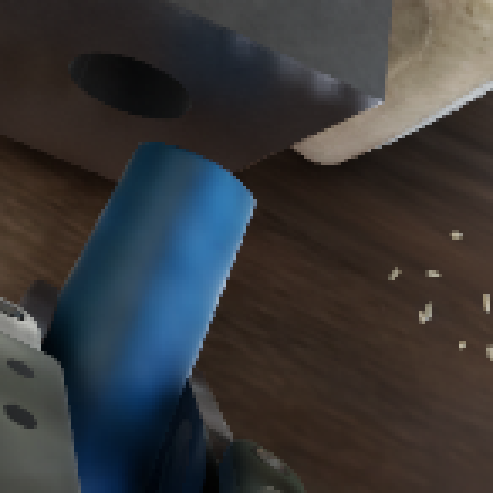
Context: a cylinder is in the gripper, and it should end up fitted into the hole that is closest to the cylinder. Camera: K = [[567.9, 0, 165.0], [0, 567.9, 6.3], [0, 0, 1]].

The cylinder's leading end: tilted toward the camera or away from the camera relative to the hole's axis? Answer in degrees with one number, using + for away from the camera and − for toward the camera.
-1

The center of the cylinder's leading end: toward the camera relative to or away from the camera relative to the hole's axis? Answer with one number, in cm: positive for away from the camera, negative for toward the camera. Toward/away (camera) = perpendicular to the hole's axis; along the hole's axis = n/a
0.25

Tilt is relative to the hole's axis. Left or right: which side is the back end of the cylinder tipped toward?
Left

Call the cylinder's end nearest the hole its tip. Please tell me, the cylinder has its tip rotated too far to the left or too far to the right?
Too far to the right.
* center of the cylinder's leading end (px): (194, 175)
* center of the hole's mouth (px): (129, 88)
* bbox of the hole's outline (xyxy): [68, 52, 191, 118]
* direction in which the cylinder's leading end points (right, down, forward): [0.44, -0.74, 0.51]
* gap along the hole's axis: 1.51 cm
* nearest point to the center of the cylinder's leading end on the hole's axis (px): (109, 143)
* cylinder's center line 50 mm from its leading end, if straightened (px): (128, 428)
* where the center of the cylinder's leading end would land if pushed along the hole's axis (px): (209, 118)
